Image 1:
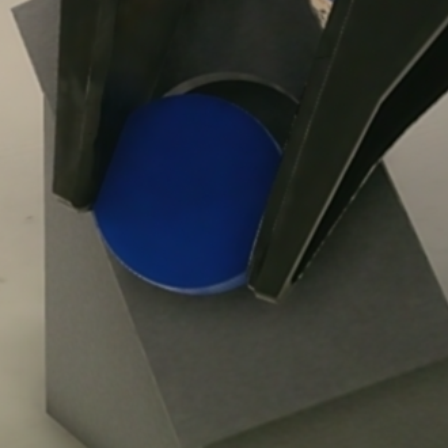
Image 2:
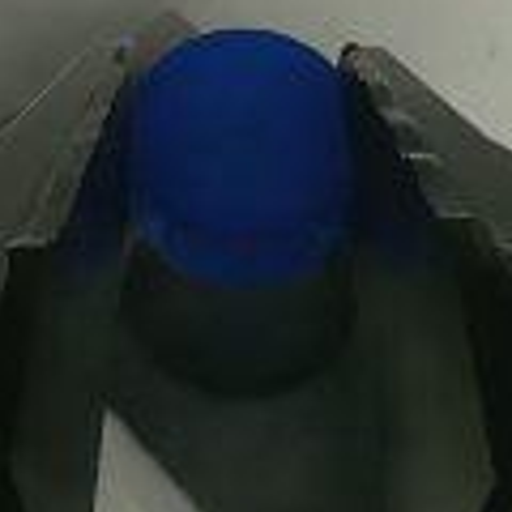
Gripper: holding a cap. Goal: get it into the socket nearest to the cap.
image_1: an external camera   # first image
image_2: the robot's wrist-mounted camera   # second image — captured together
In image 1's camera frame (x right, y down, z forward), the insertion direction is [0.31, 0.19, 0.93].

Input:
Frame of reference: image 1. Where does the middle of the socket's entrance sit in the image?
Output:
[225, 168]
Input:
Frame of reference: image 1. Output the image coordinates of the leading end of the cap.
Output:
[197, 198]
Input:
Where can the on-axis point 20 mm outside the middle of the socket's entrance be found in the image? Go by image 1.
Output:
[207, 153]
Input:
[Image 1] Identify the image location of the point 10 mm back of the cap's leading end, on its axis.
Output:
[188, 190]
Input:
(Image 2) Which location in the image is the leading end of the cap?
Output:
[242, 172]
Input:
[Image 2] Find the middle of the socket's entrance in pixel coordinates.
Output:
[240, 268]
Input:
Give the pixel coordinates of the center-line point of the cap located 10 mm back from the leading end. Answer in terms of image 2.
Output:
[243, 129]
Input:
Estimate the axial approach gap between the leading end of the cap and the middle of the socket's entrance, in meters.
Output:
0.0123 m
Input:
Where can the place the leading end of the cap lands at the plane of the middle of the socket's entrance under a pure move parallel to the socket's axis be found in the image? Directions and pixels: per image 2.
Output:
[240, 221]
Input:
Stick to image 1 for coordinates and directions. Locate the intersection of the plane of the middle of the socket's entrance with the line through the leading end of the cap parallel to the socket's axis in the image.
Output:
[209, 205]
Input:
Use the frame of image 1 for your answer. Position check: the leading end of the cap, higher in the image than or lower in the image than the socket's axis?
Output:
Lower
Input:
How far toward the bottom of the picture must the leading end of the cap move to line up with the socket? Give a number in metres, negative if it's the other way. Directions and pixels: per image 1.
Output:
-0.0062
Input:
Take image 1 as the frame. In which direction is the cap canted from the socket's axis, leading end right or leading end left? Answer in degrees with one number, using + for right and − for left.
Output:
-0.3
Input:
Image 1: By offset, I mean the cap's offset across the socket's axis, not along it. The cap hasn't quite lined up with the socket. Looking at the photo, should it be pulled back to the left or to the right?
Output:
It should be pulled back to the right.
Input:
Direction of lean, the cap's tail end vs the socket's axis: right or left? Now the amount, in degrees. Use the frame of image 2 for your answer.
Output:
Right, 0.2 degrees
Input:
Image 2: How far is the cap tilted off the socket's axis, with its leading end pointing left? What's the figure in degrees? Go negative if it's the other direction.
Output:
0.2
